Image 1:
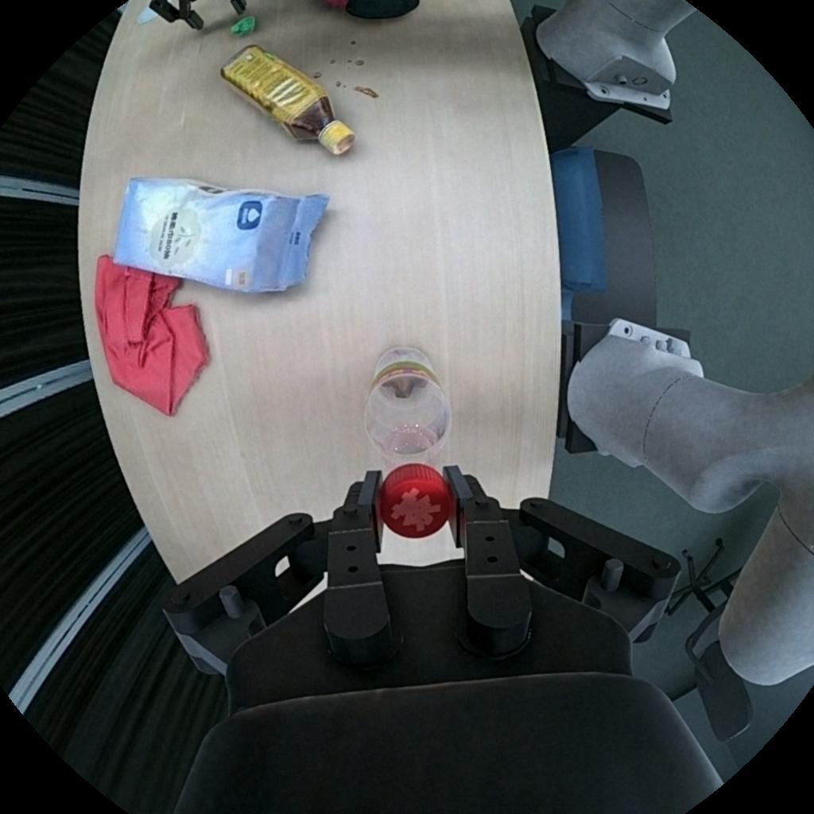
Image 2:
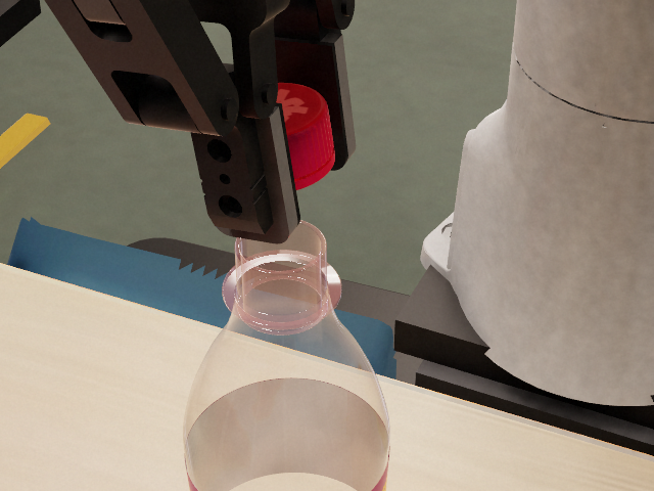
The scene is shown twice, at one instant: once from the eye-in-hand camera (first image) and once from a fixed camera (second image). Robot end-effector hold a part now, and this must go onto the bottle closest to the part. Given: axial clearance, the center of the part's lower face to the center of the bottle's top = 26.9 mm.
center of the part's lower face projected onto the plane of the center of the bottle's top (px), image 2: (280, 244)
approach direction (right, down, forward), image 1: [-0.02, -0.32, 0.95]
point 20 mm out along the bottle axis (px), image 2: (279, 184)
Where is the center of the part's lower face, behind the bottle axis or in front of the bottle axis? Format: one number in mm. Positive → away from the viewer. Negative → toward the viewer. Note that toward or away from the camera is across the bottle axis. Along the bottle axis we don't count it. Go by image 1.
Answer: 0.1
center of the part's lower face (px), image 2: (278, 163)
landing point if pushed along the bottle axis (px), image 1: (411, 464)
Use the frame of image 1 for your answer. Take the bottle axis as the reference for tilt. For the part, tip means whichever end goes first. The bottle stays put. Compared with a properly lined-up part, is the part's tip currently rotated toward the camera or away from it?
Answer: The tip is rotated 7° away from the camera.
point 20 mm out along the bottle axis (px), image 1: (413, 485)
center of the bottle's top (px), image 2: (280, 244)
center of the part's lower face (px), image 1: (414, 493)
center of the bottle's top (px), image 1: (412, 464)
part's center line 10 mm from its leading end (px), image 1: (415, 504)
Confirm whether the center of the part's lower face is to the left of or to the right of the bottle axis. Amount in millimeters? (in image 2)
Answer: 0.0 mm
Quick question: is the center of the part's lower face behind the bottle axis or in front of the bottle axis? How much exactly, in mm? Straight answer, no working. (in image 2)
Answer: 0.1 mm in front
